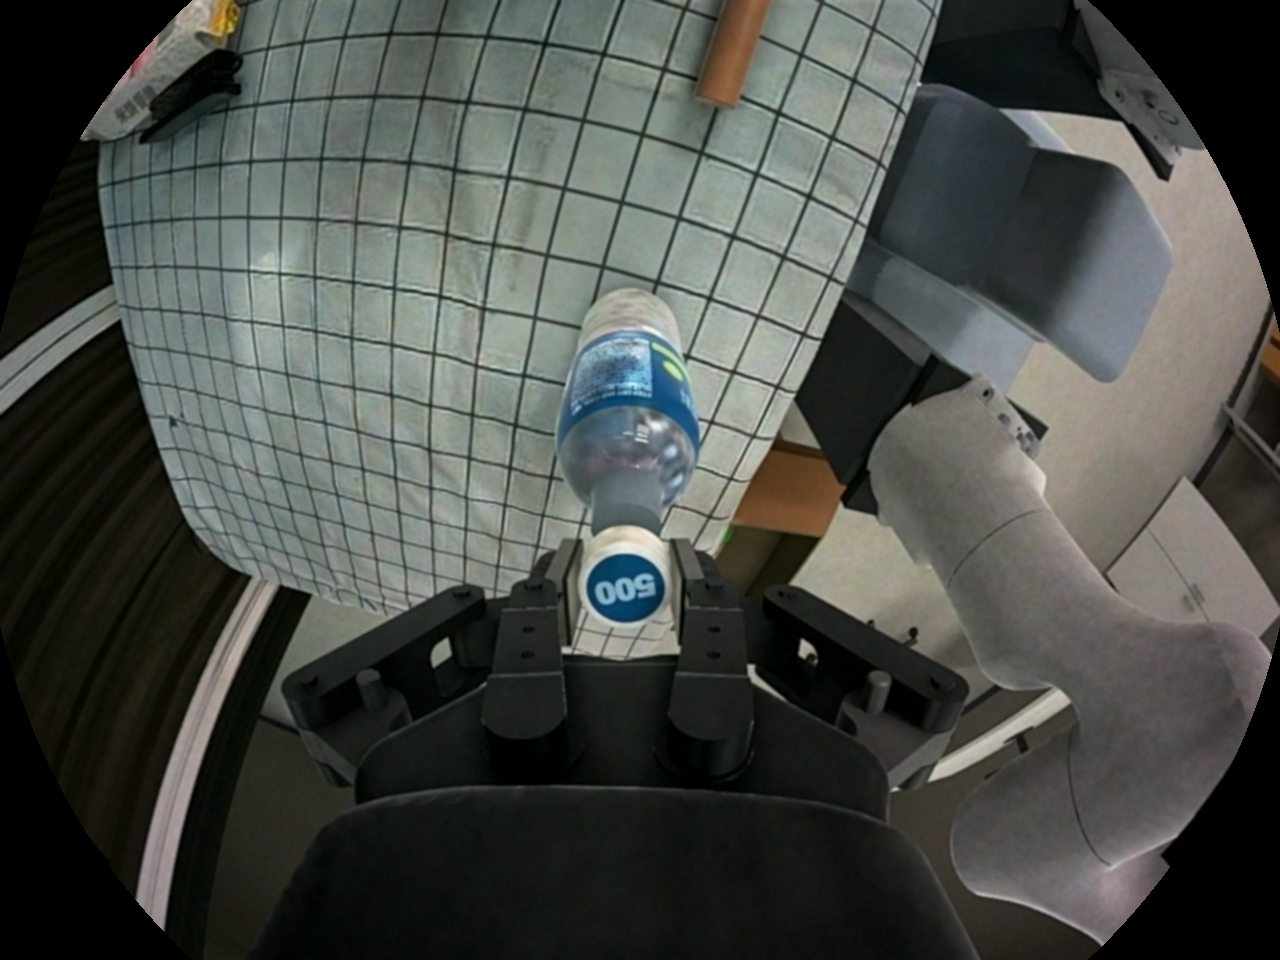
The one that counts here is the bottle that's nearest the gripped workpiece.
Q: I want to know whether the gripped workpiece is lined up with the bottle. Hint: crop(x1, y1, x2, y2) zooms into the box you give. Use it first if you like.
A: crop(520, 460, 700, 640)
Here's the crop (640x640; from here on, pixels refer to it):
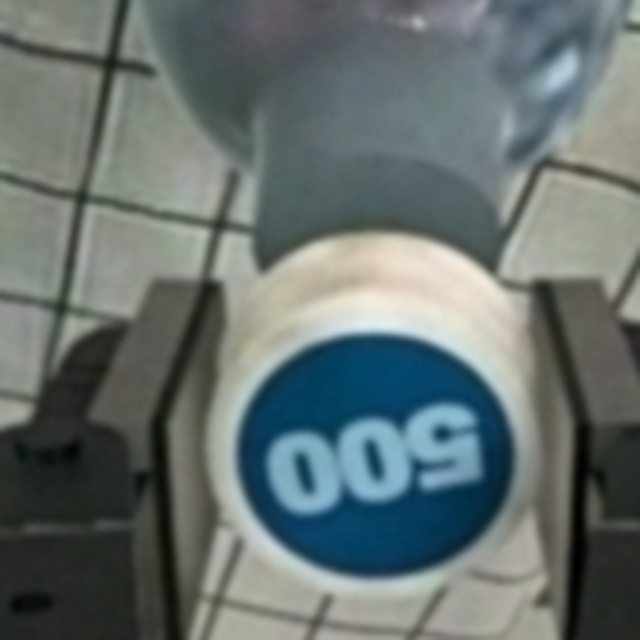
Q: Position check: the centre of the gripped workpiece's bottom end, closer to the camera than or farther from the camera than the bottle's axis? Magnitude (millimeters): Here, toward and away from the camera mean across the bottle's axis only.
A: Farther, 9.2 mm
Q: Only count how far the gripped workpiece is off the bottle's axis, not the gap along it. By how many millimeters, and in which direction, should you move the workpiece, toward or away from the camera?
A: 9.2 mm toward the camera
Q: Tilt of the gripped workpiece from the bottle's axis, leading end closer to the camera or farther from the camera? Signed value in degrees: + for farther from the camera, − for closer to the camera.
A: 27
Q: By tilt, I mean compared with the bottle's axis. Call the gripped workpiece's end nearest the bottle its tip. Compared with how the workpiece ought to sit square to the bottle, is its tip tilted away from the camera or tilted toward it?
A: Away from the camera
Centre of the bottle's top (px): (378,247)
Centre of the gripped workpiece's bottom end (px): (376,382)
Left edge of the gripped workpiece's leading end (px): (217,379)
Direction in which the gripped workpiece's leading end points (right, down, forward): [-0.02, -0.22, 0.98]
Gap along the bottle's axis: 9.6 mm
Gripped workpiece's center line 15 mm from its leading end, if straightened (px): (375,507)
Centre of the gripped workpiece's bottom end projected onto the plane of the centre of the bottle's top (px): (377,309)
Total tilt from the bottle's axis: 27 degrees
